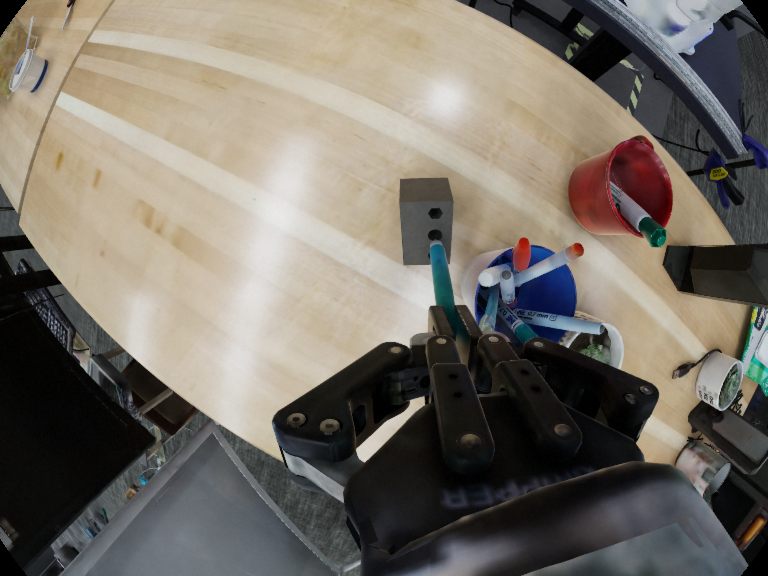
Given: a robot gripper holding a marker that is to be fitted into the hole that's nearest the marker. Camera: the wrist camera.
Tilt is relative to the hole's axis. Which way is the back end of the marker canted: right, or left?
It's canted right.
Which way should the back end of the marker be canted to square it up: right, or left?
It should be canted left.
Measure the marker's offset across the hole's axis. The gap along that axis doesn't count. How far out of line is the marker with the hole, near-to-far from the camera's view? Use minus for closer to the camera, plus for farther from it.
+3 mm
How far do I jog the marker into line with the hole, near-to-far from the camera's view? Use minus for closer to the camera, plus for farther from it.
-3 mm
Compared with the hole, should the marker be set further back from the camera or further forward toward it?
Further forward
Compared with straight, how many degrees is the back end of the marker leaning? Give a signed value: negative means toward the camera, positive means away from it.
-7°
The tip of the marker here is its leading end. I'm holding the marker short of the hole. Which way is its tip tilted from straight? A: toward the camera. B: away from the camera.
B
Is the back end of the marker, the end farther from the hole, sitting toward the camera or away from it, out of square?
Toward the camera
